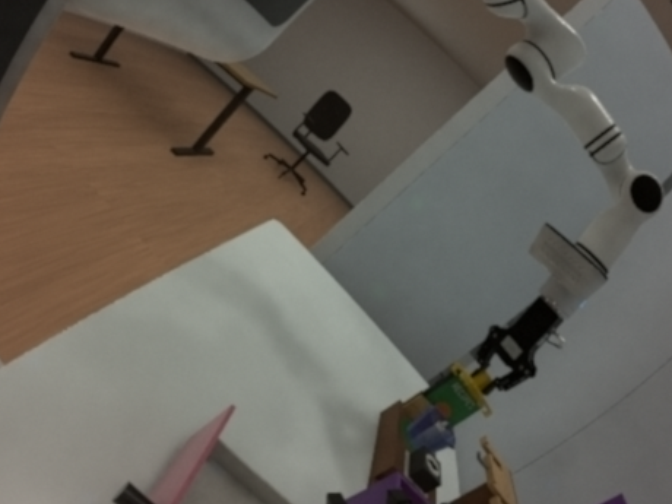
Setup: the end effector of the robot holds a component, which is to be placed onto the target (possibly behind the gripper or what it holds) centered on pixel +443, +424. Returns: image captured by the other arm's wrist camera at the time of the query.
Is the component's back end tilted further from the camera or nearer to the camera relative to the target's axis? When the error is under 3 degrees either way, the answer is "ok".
further
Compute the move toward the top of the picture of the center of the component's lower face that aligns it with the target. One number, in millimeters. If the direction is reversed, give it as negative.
-18.6
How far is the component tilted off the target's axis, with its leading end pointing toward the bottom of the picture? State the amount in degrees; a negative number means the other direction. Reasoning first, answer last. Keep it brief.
Leading end at (468, 392)
30 mm back along its center line: (485, 379)
If it were straight, that would be at (485, 380)
The difference has a component of 0.5 px toward the top of the picture
At about 0.72 px/mm, that's 0.5 / 0.72 = 0.7 mm
Its back end leans asin(0.7 / 30) = 1° that way, so its leading end points toward the bottom of the picture
Answer: 1
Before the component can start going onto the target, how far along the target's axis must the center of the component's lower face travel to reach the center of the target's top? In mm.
55.9 mm
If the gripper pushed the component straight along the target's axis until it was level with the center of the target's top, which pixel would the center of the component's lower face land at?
(435, 414)
